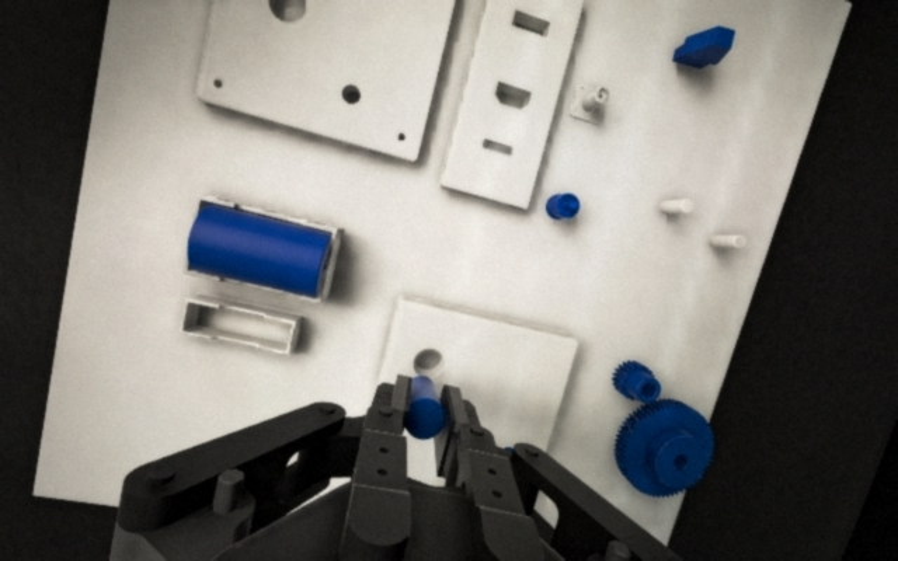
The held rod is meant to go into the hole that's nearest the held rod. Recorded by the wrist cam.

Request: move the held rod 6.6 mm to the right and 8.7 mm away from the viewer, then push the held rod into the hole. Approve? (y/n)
No. That move goes the wrong way. Swing the held rod's rear end 11 degrees away from the viewer, pivoting on its leading end. Shift the held rod 6.6 mm to the right and 8.7 mm toward the viewer. Then guide it straight in.
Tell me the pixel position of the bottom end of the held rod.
[420, 391]
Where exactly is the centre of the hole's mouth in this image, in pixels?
[428, 363]
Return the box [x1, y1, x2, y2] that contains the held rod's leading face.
[405, 375, 436, 407]
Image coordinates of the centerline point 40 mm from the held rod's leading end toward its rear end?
[423, 412]
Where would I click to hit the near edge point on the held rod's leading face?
[418, 375]
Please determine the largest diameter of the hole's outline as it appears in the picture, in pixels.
31 px
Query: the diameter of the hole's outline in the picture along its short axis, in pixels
29 px
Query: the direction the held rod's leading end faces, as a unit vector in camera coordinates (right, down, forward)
[-0.10, 0.06, 0.99]
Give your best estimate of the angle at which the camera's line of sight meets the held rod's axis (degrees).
12 degrees
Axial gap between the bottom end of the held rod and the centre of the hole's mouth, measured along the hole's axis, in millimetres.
13.6 mm
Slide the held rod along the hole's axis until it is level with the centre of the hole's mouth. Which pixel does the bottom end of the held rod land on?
[419, 381]
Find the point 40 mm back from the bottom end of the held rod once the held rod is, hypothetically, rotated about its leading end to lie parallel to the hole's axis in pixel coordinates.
[425, 431]
